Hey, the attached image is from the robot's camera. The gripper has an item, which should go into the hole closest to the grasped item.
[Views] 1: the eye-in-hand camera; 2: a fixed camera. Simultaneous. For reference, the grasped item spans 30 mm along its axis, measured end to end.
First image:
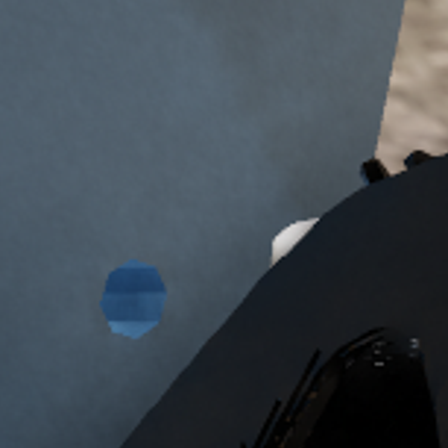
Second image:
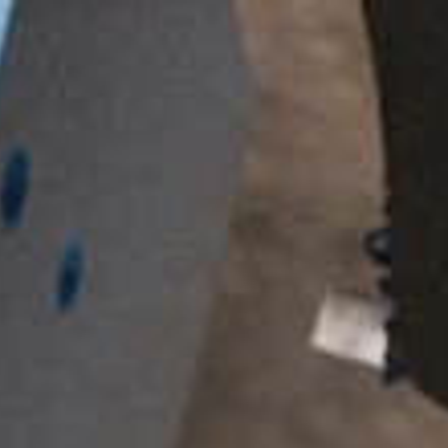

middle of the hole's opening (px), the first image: (134, 298)
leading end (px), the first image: (292, 263)
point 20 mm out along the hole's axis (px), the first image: (339, 298)
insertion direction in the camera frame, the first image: [-0.79, 0.12, 0.60]
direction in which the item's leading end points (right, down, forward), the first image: [-0.84, 0.23, 0.49]
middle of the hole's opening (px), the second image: (70, 276)
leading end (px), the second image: (318, 312)
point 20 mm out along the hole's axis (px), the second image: (359, 333)
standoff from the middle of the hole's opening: 0.0168 m
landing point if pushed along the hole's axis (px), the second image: (79, 266)
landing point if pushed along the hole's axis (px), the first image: (126, 268)
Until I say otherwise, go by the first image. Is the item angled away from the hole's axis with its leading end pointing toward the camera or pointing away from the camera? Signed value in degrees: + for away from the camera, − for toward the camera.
-6
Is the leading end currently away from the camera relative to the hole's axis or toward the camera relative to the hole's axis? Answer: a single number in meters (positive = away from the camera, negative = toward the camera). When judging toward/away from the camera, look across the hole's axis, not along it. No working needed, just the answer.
-0.0007
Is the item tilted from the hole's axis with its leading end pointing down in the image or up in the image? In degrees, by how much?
7° down
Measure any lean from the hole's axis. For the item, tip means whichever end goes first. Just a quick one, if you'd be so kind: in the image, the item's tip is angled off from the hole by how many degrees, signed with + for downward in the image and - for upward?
+7°
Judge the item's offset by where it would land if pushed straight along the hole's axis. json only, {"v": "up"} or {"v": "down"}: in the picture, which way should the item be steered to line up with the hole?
{"v": "down"}
